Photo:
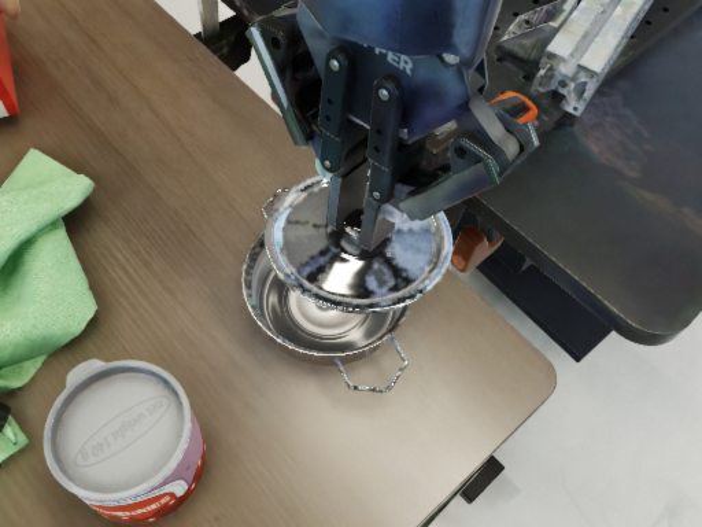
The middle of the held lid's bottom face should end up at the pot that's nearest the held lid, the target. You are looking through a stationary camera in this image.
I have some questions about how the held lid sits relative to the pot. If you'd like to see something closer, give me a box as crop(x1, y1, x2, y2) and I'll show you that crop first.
crop(100, 80, 500, 480)
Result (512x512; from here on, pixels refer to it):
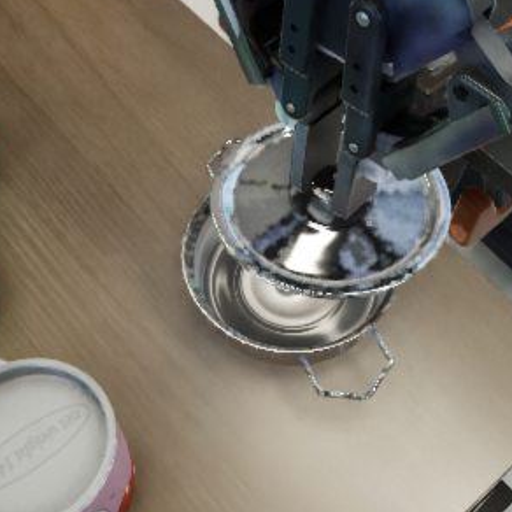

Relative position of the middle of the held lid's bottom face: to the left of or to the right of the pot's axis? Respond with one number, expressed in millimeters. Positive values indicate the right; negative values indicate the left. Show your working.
Lower end at (330, 200), pot at (293, 250)
Gap along the axis ≈ 36.3 mm
Pushed straight on, it lands at (325, 246)
Its miss has a component of 31.6 px to the right
Scale that way ≈ 2.23 px/mm
Offset = 31.6 / 2.23 = 14.2 mm
So: 14.2

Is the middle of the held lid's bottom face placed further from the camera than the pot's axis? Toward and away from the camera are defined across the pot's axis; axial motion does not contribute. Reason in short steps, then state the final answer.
Lower end at (330, 200), pot at (293, 250)
Gap along the axis ≈ 36.3 mm
Pushed straight on, it lands at (325, 246)
Its miss has a component of 6.7 px further from the camera
Scale that way ≈ 1.92 px/mm
Offset = 6.7 / 1.92 = 3.5 mm
So: yes

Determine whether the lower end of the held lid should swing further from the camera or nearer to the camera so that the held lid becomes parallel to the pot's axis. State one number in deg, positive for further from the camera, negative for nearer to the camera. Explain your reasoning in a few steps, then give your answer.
Lower end at (330, 200)
10 mm back along its center line: (332, 184)
If it were straight, that would be at (332, 186)
The difference has a component of 2.2 px further from the camera
At about 2.03 px/mm, that's 2.2 / 2.03 = 1.1 mm
Its top leans asin(1.1 / 10) = 6° that way, so its lower end points nearer to the camera
So: 6

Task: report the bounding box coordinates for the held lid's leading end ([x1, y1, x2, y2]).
[209, 116, 449, 301]

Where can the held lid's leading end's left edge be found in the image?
(210, 191)

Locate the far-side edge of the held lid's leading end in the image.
(336, 116)

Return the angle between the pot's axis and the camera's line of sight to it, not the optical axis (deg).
31°

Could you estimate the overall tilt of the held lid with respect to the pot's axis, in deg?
6°
